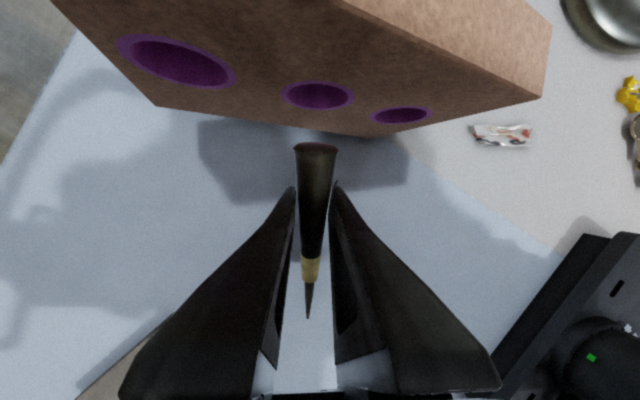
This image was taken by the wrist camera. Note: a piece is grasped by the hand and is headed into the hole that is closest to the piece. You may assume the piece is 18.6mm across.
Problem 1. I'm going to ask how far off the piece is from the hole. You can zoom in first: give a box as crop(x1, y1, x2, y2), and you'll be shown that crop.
crop(140, 0, 450, 310)
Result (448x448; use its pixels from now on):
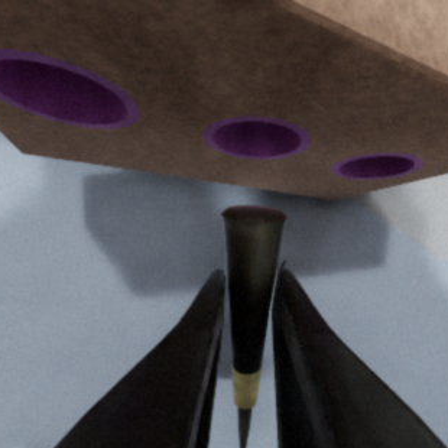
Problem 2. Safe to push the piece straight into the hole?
No. Tilt the piece's rear end 18 deg nearer to the camera, pivoting on its leading end. Then push it straight in.
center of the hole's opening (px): [256, 141]
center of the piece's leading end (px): [254, 207]
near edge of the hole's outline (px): [257, 121]
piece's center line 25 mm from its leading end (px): [250, 289]
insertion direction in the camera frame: [0.04, -0.99, -0.11]
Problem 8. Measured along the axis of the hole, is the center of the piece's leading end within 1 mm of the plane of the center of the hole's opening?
no
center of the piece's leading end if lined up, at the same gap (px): [254, 207]
